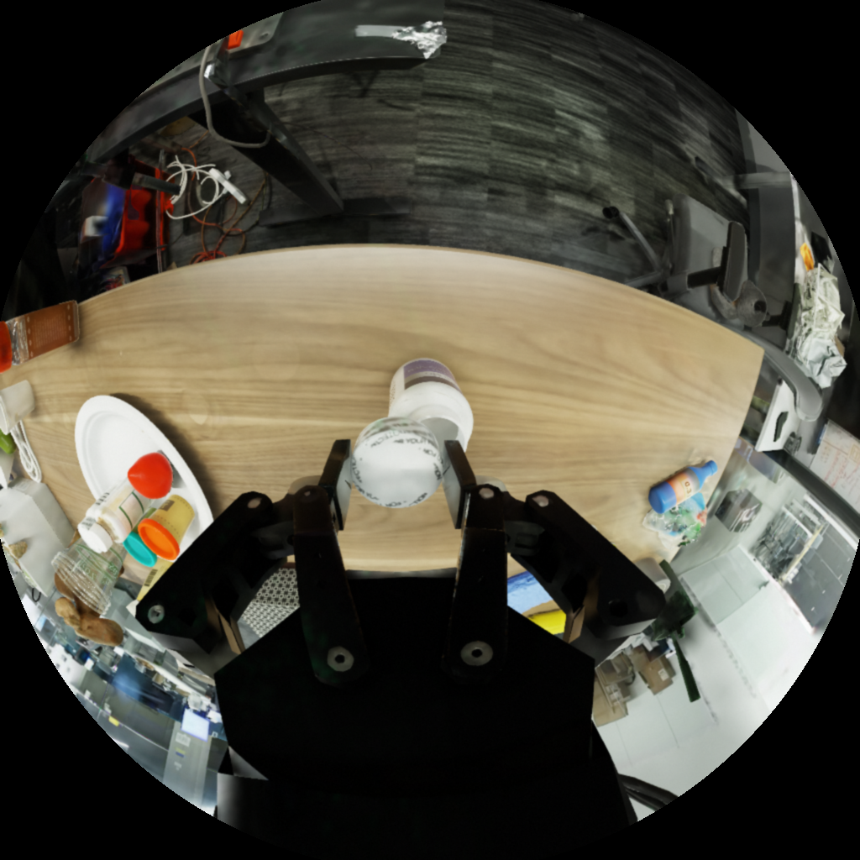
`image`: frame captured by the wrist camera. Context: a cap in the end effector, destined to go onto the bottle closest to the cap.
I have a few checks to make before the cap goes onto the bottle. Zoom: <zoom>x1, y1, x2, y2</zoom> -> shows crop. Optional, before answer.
<zoom>270, 280, 530, 540</zoom>
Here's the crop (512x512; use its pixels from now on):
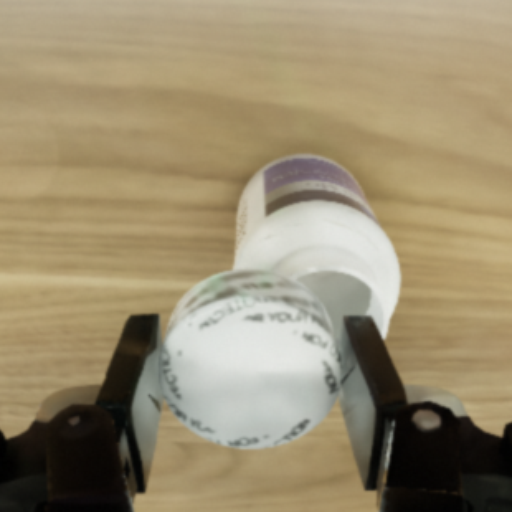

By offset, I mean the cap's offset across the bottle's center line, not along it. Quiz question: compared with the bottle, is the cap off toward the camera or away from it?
Away from it

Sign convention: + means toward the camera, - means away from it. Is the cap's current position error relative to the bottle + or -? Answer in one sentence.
The error is -.

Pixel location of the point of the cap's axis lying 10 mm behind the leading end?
(250, 364)

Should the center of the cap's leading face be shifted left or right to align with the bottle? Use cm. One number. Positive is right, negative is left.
1.83

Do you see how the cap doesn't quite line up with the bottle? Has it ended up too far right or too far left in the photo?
It's ended up too far left.

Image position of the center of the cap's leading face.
(250, 340)

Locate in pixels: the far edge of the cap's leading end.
(259, 406)

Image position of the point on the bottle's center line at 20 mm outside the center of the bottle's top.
(335, 370)

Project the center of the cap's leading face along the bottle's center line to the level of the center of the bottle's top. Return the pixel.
(250, 334)

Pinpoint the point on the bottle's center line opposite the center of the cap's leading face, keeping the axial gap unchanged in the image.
(327, 330)

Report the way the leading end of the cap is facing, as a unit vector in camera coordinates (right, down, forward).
[-0.10, -0.45, 0.89]

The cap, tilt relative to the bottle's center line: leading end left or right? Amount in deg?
0 degrees

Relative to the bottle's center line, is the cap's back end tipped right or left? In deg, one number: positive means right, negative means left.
0

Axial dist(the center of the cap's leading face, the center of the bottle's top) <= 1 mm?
No
